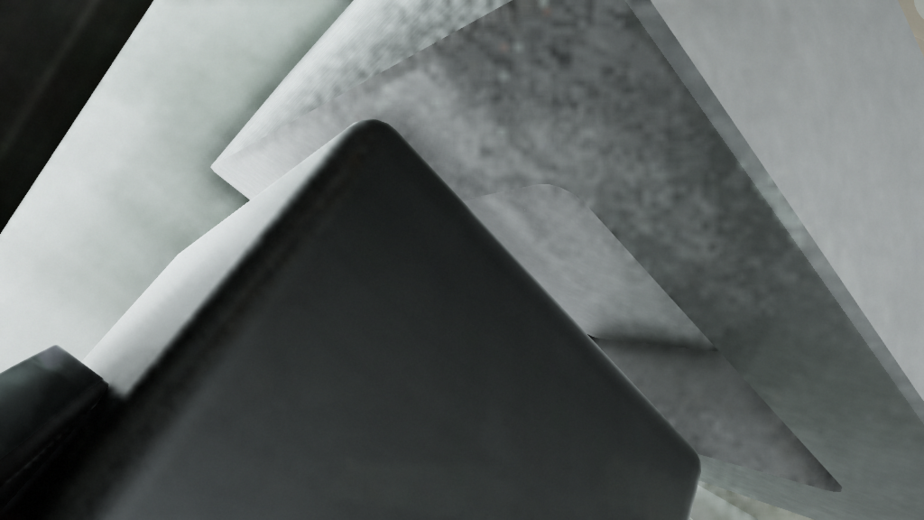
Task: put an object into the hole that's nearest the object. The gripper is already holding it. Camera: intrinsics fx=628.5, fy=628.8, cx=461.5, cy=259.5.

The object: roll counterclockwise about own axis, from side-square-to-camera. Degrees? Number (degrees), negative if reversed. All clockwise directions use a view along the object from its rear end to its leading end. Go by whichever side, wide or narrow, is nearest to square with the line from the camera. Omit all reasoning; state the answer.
-30
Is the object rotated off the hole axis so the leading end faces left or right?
Left
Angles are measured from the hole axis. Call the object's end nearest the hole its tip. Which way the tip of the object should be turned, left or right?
It should be turned to the right.
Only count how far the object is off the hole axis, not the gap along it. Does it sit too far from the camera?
No.
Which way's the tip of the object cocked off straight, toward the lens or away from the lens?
Away
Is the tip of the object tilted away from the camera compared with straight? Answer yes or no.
yes
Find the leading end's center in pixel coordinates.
(421, 337)
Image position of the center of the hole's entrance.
(553, 345)
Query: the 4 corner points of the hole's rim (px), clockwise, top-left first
(312, 219), (566, 183), (858, 505), (548, 411)
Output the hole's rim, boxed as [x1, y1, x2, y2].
[312, 183, 858, 505]
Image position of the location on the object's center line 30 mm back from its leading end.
(332, 502)
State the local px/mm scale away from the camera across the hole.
1.7
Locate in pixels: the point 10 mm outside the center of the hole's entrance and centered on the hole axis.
(527, 394)
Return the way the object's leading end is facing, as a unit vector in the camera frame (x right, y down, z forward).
[0.41, -0.75, 0.53]
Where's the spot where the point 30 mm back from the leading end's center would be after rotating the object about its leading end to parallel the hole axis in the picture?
(322, 498)
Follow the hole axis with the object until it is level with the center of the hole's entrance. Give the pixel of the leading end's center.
(455, 283)
